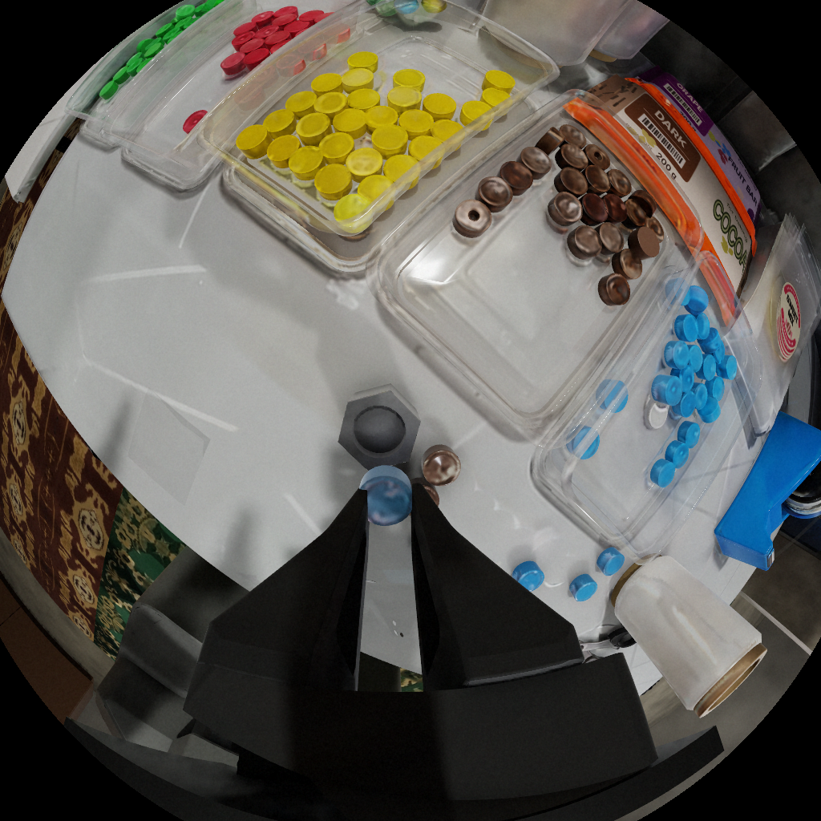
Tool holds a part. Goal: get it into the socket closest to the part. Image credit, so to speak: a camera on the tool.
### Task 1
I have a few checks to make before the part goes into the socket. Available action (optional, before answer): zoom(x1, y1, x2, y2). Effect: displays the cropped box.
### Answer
zoom(290, 380, 470, 560)
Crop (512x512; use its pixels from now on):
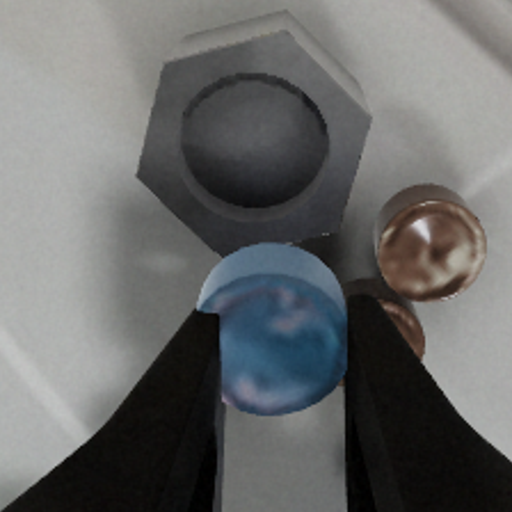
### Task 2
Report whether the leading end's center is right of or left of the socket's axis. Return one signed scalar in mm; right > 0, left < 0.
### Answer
5
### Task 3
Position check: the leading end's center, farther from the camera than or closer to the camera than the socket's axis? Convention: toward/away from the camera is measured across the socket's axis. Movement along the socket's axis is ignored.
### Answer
farther
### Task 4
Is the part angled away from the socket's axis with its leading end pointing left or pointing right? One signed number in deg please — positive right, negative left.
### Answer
0
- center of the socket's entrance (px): (252, 149)
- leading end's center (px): (272, 308)
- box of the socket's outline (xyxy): [175, 72, 329, 222]
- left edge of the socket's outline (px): (174, 141)
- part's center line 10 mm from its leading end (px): (270, 342)
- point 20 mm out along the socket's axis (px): (245, 188)
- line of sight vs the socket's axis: 15°
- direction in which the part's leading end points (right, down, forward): [-0.05, -0.19, 0.98]
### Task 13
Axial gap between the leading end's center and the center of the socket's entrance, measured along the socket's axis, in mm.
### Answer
Can't tell exactly when looking along the axis: probably 12 to 27 mm. A look from the side would settle it.
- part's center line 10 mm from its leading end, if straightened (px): (270, 342)
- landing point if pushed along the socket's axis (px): (274, 249)
